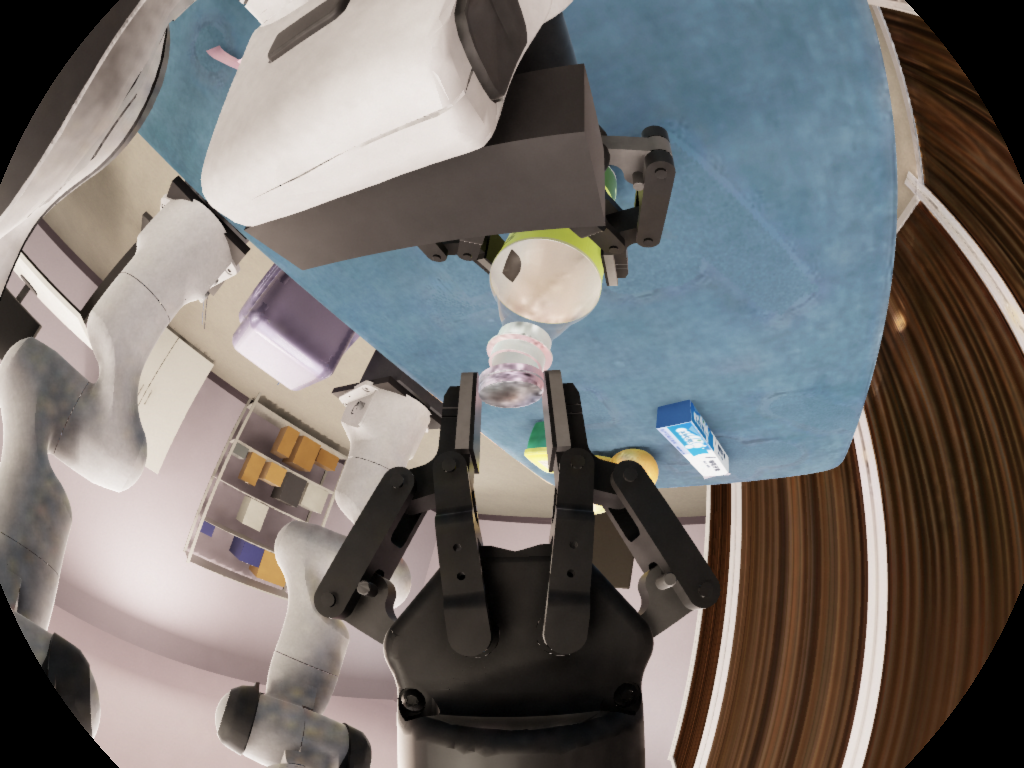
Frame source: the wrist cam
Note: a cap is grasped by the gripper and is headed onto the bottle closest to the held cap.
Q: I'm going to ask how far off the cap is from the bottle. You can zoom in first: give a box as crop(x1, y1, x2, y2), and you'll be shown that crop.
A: crop(460, 310, 580, 430)
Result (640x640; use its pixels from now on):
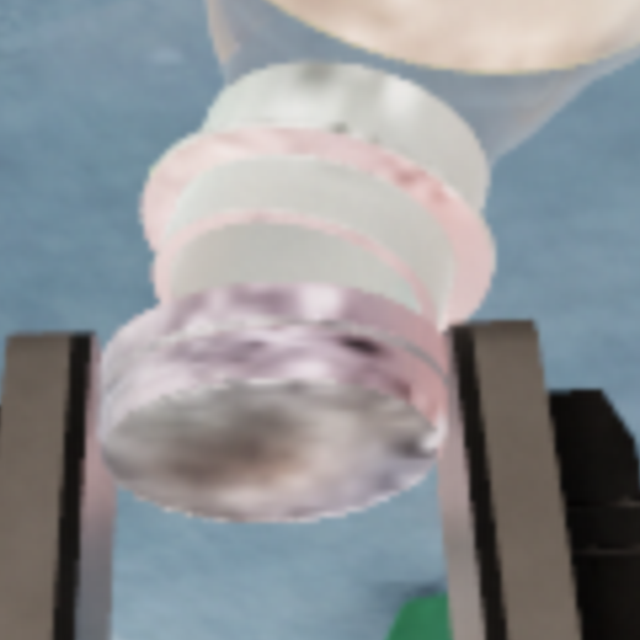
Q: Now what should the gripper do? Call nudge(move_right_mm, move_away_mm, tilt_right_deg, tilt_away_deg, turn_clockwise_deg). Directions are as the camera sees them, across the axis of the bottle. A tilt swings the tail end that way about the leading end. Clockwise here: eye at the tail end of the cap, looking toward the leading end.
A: nudge(0.1, 3.9, -15, -3, 0)
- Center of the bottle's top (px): (293, 304)
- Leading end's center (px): (274, 367)
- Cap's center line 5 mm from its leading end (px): (276, 423)
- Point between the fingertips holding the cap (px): (275, 459)
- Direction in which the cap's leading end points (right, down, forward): [-0.03, -0.89, 0.45]
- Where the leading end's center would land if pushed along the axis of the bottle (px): (298, 278)
